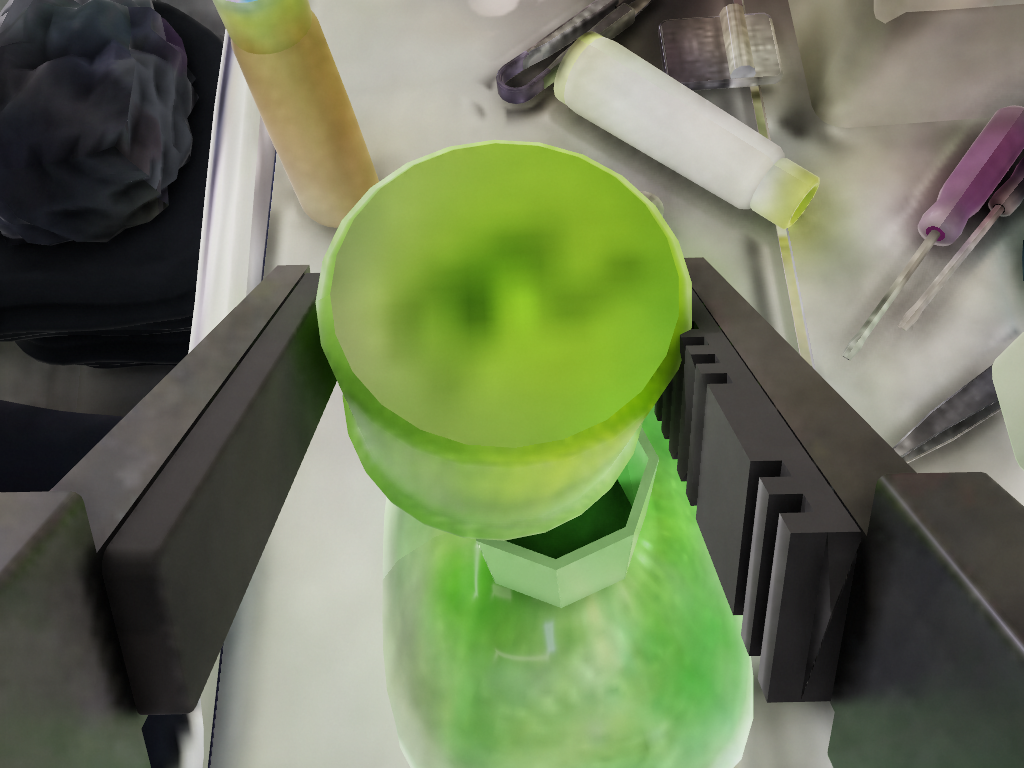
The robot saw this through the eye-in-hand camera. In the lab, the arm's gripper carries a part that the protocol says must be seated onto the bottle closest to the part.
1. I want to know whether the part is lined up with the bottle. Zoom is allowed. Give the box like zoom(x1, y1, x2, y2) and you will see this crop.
zoom(160, 80, 780, 700)
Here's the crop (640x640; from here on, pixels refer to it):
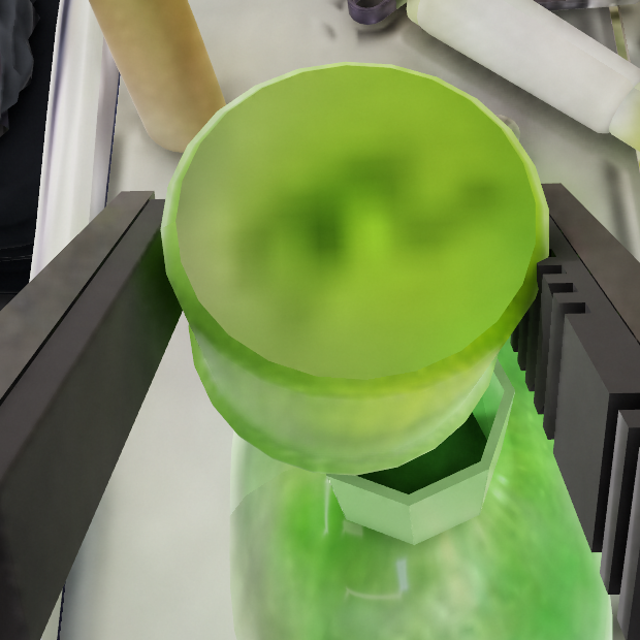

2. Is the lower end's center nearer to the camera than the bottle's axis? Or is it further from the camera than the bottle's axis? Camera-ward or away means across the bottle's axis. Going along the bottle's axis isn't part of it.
further

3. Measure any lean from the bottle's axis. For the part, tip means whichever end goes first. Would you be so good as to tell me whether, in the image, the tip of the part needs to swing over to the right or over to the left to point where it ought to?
It needs to swing 3° over to the right.

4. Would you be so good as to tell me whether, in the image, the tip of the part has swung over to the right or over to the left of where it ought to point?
It has swung 3° over to the left.

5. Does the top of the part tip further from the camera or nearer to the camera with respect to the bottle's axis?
nearer

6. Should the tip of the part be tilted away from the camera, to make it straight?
No

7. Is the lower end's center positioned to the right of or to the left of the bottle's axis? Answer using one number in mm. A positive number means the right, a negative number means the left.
-6.3

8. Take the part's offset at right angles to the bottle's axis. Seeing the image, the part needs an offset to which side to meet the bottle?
The right
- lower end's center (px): (344, 324)
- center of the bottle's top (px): (404, 394)
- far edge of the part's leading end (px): (326, 190)
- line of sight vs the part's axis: 20 degrees
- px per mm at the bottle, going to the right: 7.1
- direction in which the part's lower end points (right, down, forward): [0.00, 0.36, 0.93]
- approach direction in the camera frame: [0.07, 0.41, 0.91]
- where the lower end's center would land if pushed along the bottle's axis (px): (357, 381)
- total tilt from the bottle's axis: 5 degrees
